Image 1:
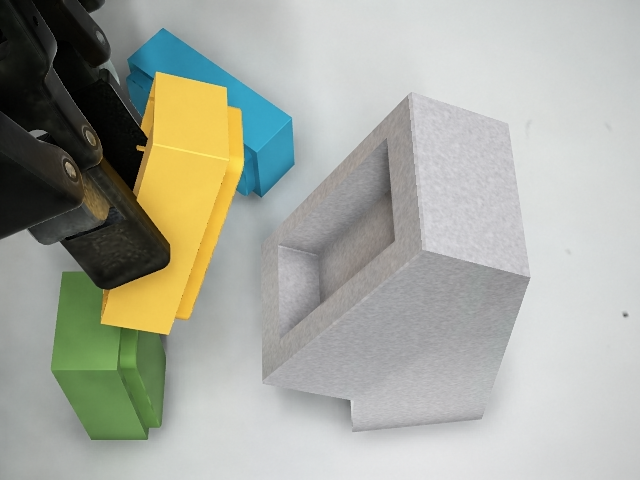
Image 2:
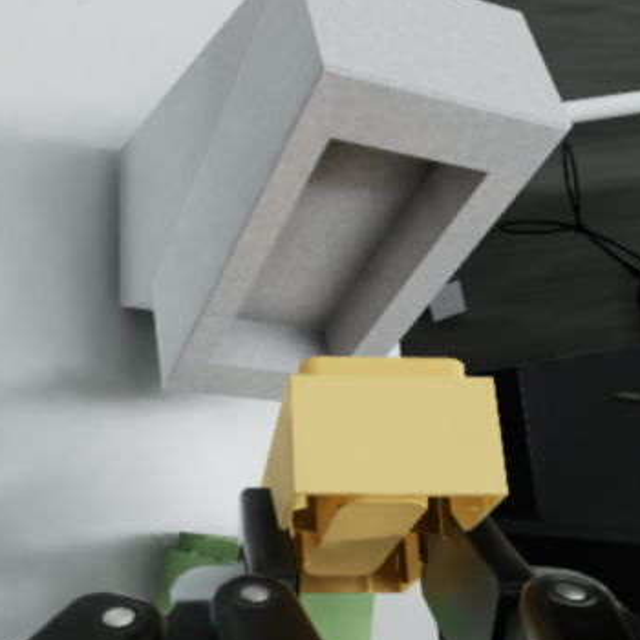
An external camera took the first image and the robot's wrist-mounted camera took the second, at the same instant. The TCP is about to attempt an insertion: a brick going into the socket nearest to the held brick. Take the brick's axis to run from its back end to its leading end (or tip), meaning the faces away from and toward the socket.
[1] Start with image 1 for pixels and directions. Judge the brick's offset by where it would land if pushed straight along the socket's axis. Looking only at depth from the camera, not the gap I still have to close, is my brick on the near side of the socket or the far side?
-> It's on the far side.
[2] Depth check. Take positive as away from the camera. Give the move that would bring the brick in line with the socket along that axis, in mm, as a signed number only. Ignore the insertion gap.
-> -3.6
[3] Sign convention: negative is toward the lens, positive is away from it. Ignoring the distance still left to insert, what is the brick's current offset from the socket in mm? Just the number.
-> 3.6
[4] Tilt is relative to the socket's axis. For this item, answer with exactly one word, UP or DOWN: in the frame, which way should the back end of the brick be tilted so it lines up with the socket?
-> UP
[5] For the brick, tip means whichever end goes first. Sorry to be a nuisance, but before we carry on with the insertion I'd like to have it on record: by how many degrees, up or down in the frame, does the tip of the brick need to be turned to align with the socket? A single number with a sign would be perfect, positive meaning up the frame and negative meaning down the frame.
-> -2.9°
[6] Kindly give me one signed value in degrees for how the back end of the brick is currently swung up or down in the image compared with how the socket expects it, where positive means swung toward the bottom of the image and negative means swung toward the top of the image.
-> +2.9°
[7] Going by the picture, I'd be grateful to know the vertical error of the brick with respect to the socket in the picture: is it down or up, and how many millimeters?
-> Down, 0.9 mm
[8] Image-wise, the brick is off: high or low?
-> Low
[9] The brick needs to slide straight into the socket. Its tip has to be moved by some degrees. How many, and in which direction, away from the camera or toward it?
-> 10.0 degrees, away from the camera.
